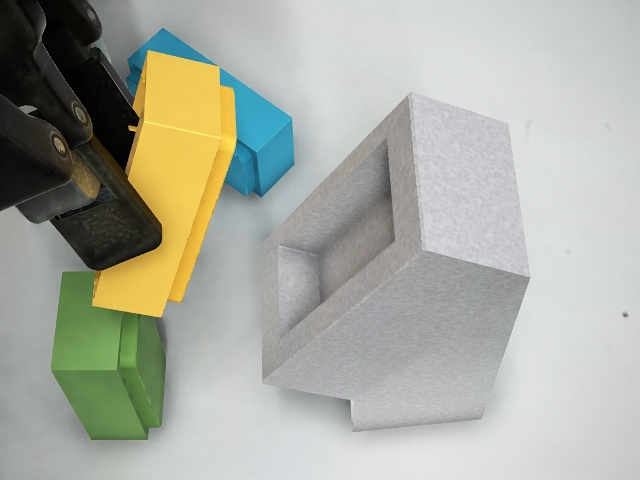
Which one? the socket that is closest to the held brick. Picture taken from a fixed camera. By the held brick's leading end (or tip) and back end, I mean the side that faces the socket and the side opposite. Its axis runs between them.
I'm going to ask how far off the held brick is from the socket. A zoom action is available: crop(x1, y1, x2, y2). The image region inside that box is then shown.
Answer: crop(130, 50, 500, 420)
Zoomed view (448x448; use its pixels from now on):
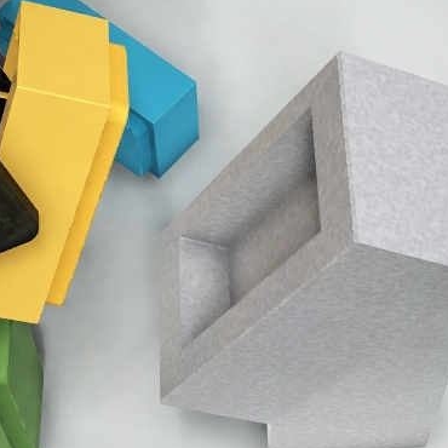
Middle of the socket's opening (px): (242, 234)
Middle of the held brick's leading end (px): (92, 179)
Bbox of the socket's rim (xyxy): [179, 105, 320, 350]
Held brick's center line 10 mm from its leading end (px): (48, 171)
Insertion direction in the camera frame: [0.87, 0.22, 0.43]
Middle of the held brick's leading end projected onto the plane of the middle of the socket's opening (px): (243, 218)

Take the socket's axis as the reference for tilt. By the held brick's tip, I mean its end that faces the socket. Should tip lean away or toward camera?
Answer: away

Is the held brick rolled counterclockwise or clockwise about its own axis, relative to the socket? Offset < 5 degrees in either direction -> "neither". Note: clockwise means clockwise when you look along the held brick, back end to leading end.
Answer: Counterclockwise

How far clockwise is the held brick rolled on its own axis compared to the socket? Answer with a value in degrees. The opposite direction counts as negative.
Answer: -17

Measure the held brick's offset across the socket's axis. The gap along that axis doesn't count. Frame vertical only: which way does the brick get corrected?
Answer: Toward the bottom

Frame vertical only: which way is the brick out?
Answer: Toward the top

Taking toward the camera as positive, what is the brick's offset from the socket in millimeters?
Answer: -2 mm
